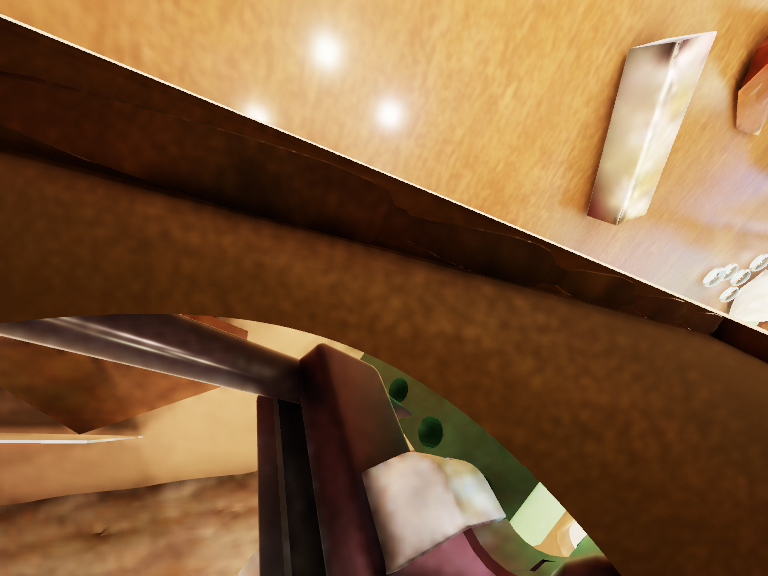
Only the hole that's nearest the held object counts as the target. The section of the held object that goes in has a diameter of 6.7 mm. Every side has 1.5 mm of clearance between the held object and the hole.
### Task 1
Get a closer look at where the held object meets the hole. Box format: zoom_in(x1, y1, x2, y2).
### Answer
zoom_in(370, 360, 470, 460)
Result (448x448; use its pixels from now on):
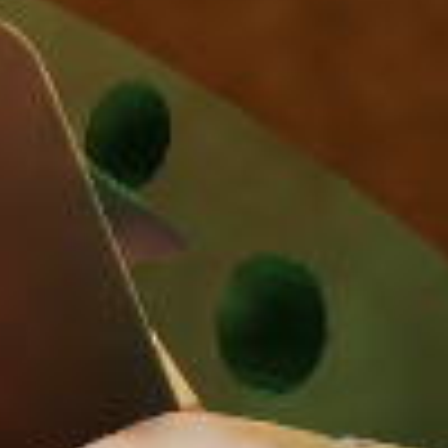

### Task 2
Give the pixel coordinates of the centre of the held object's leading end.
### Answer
(177, 244)

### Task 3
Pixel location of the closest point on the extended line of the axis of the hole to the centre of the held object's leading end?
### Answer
(196, 302)

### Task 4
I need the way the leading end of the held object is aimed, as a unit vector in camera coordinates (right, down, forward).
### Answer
[0.58, 0.46, 0.68]

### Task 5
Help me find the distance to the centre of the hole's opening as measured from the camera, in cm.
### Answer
10.8 cm

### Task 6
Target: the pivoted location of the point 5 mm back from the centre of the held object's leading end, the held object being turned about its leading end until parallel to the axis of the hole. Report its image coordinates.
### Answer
(133, 230)

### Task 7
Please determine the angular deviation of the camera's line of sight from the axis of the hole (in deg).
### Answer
35°

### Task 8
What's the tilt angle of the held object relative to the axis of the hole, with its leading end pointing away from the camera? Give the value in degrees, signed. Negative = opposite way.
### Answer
7

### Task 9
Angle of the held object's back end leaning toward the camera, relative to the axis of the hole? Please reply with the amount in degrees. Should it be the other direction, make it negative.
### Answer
7

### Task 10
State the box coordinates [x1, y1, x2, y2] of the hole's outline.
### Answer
[216, 250, 326, 397]

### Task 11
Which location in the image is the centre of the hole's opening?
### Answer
(269, 322)

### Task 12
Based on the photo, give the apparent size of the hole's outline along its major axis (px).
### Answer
148 px

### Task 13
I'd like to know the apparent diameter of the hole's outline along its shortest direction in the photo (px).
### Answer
110 px

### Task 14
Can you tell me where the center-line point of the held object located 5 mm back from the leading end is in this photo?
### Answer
(140, 233)

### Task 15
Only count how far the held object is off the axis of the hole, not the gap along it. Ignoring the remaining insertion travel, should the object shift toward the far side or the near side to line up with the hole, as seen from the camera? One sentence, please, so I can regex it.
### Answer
It should shift toward the near side.

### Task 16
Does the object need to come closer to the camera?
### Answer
Yes.

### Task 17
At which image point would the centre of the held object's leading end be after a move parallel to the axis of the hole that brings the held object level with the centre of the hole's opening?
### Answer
(249, 267)
